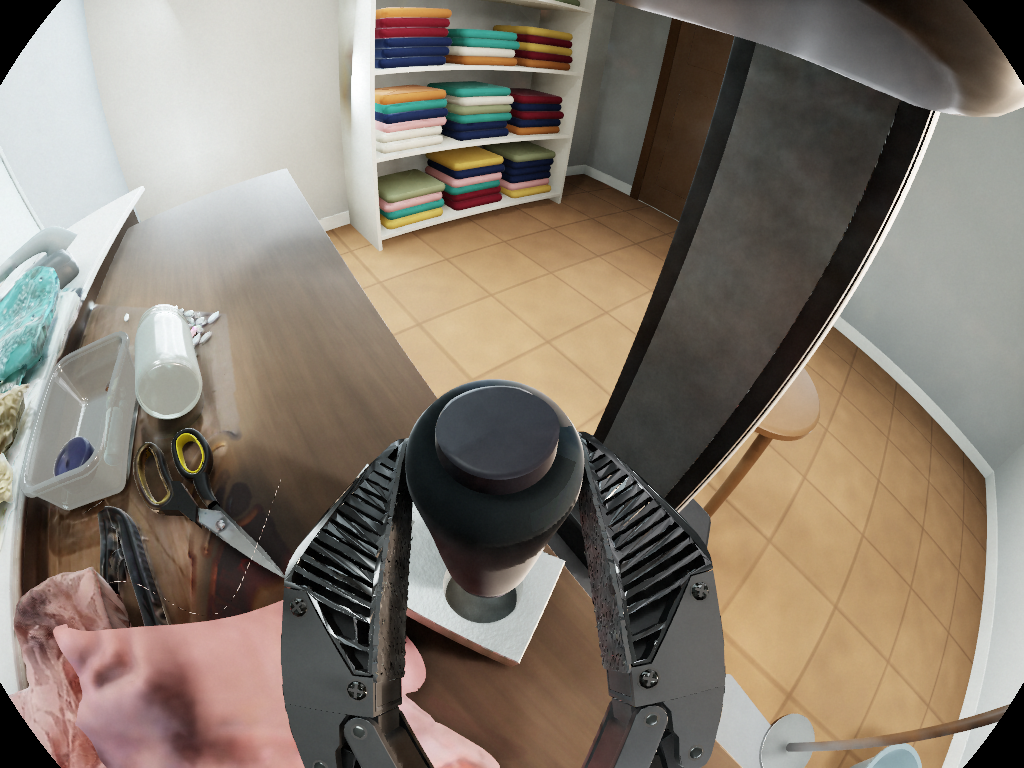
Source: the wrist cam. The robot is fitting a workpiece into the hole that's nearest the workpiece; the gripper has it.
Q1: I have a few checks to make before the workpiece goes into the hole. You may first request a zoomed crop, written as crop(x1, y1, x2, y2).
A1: crop(330, 370, 650, 690)
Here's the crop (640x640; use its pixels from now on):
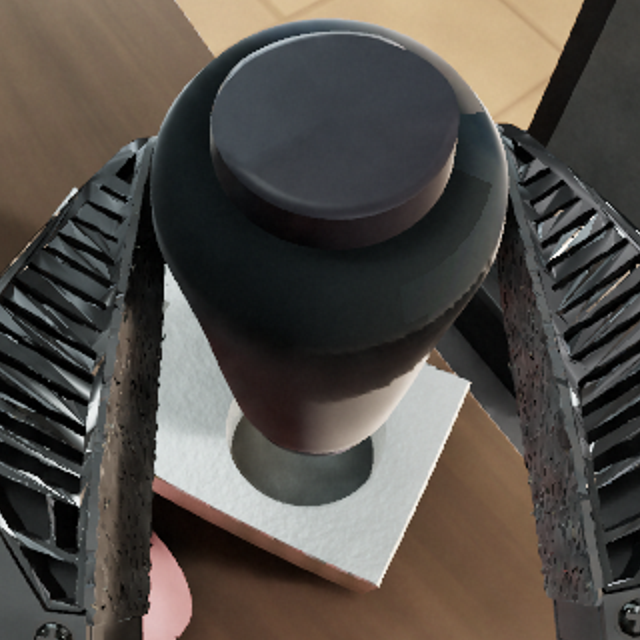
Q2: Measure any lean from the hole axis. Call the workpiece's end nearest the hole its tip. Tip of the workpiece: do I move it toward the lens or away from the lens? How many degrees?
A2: Toward the lens, 3°
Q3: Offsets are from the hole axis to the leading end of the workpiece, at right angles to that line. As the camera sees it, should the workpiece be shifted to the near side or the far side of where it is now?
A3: the near side
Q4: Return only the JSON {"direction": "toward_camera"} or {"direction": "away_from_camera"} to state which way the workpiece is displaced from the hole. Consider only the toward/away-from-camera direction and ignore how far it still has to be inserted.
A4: {"direction": "away_from_camera"}
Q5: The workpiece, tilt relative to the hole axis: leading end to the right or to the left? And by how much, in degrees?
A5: 2 deg right
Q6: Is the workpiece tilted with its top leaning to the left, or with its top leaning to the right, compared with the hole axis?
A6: left
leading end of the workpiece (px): [315, 389]
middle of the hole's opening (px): [306, 430]
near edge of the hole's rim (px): [292, 505]
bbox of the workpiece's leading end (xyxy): [243, 323, 386, 457]
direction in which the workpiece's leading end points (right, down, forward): [-0.07, 0.64, 0.77]
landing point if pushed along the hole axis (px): [313, 399]
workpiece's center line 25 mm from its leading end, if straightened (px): [320, 359]
